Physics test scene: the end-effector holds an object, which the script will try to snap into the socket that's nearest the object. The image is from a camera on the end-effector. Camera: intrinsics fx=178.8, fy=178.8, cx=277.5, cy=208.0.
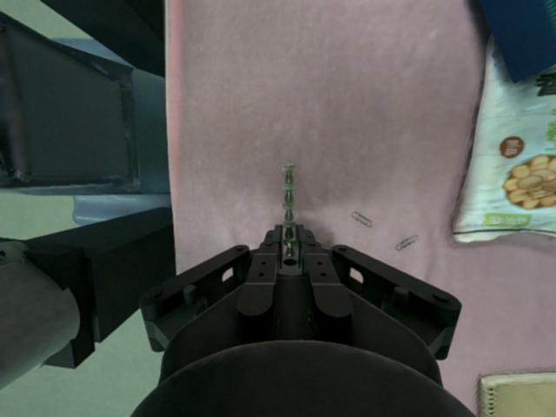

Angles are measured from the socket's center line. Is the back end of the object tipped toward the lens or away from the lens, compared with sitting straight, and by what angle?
Away from the lens, 7°
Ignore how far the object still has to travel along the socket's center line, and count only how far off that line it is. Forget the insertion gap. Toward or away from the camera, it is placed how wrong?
Too much toward the camera
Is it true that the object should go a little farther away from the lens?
Yes
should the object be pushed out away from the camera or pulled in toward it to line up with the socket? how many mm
pushed out away from the camera, 3.8 mm
